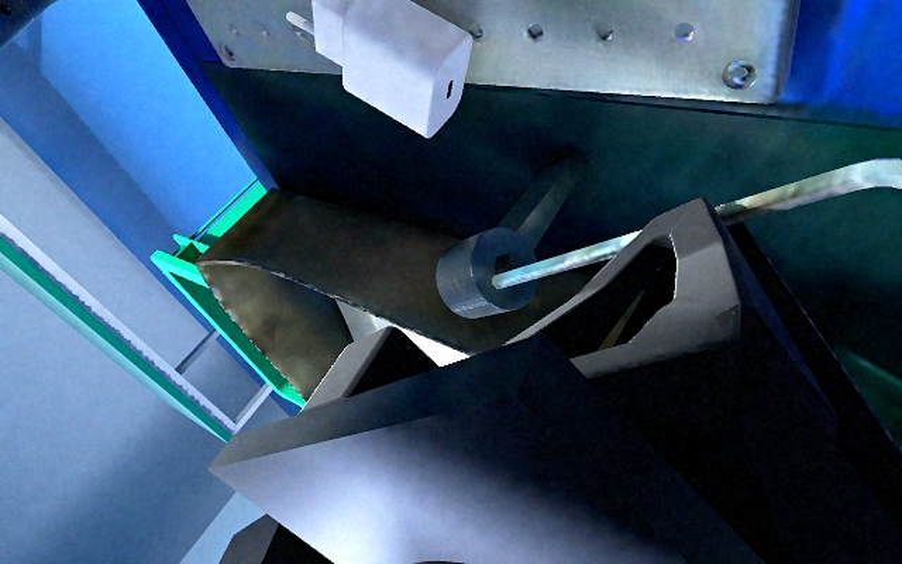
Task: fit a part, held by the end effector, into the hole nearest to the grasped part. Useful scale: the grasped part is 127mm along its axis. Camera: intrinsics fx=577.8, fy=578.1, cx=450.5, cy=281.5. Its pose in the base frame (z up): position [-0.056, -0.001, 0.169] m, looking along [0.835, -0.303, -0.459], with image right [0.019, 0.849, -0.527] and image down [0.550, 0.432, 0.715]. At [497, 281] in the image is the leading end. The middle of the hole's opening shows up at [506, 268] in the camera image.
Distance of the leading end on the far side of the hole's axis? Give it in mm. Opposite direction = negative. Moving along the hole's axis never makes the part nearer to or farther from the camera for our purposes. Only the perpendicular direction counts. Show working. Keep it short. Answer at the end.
Leading end at [497, 281], hole at [506, 268]
Gap along the axis ≈ 1.3 mm
Pushed straight in, it lands at [495, 282]
Its miss has a component of 14.1 px to the near side
Scale that way ≈ 2.21 px/mm
Offset = 14.1 / 2.21 = 6.4 mm
=> -6.4

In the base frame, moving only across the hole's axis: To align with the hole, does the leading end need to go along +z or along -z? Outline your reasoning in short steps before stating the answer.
Move toward the bottom of the picture ≈ -3.8 mm, along [0.52, 0.66, 0.54]
Move to the far side ≈ 6.4 mm, along [0.33, 0.42, -0.84]
z: -3.8 × 0.54 + 6.4 × -0.84 = -7.4 mm
=> -z

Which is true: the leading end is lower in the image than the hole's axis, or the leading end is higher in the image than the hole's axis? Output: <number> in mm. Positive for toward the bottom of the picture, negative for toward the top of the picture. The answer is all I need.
3.8

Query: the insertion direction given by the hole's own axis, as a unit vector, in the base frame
[0.79, -0.62, 0.00]

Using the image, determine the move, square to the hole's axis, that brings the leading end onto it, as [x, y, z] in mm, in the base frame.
[0.1, 0.2, -7.4]

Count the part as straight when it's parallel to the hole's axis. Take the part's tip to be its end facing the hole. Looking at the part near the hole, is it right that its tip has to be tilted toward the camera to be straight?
No

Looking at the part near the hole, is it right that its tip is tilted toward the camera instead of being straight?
Yes

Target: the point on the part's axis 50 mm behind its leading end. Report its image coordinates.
[603, 251]

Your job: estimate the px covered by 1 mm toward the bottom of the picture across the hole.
2.8

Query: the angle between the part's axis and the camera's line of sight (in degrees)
38°

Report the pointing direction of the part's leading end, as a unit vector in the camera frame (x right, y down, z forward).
[-0.53, 0.17, 0.83]

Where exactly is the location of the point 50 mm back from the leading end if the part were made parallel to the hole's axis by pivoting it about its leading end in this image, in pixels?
[600, 252]

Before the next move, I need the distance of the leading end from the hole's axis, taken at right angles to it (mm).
7.4 mm
